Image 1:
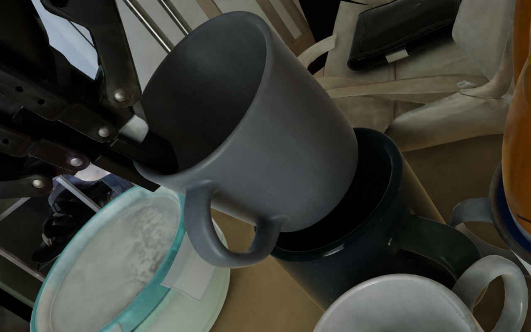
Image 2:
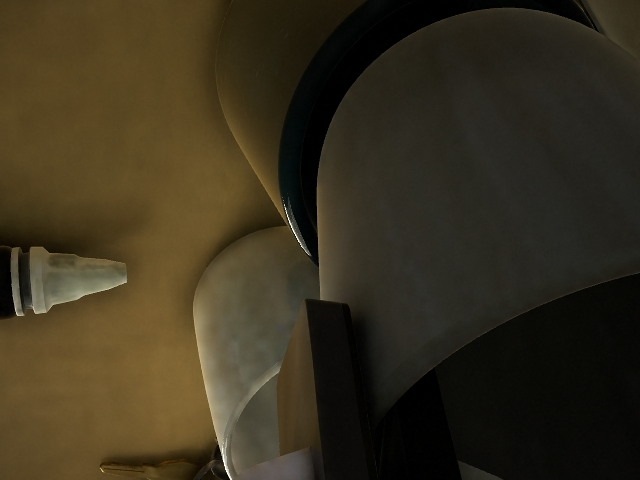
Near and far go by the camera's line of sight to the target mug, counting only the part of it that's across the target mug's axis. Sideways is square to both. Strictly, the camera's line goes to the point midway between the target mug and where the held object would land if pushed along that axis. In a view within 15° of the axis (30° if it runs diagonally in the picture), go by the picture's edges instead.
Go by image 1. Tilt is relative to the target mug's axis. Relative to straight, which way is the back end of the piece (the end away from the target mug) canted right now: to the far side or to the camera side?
Camera side

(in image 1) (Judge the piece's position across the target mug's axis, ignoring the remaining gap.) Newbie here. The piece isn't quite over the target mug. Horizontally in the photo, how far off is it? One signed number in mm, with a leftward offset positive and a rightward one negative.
+3.2 mm

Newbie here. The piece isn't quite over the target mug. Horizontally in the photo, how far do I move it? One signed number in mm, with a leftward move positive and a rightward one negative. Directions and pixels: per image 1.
-3.2 mm

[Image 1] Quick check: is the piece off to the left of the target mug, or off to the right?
It's off to the left.

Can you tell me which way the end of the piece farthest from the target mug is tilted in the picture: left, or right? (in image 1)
Left

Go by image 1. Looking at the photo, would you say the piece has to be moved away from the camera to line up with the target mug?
No
